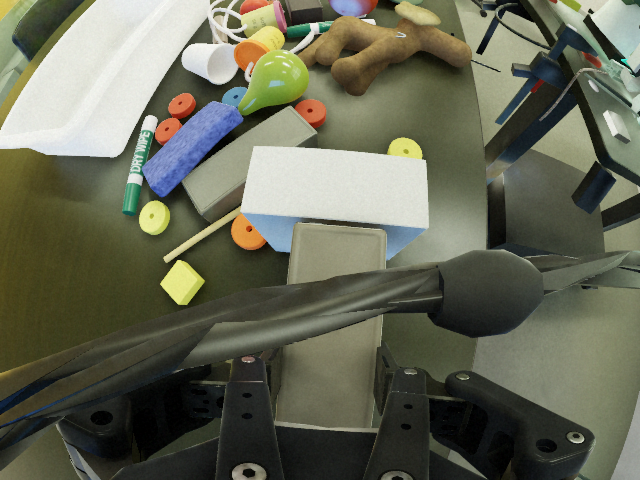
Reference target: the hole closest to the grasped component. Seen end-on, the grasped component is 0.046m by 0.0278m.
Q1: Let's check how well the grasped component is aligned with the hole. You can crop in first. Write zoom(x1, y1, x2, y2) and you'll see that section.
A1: zoom(180, 130, 500, 450)
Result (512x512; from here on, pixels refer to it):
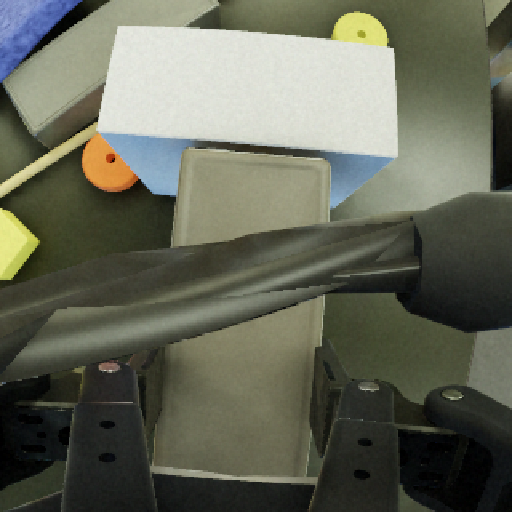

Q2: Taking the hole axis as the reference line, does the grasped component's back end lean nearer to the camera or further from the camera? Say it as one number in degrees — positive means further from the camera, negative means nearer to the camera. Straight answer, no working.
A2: -0.3

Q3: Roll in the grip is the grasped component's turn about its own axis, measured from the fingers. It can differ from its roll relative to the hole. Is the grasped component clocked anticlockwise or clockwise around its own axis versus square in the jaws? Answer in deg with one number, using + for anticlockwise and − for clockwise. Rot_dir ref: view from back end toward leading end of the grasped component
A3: -1.6

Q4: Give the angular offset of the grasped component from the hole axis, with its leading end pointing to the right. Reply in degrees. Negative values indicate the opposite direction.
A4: -0.6

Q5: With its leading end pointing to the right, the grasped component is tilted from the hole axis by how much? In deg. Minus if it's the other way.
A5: -0.6

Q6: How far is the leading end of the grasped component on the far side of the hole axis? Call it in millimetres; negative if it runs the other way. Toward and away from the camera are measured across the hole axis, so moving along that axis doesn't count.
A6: -15.0

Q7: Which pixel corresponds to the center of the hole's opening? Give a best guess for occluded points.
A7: (254, 163)

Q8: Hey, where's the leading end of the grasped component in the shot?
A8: (254, 164)

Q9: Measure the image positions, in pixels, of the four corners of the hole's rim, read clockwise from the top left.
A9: (184, 146), (327, 158), (312, 178), (192, 168)

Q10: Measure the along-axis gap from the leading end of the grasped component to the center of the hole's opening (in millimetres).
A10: 4.4

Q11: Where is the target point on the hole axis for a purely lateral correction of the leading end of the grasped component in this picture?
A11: (253, 175)

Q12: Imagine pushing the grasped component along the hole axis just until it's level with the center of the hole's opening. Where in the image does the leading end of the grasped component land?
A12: (255, 152)
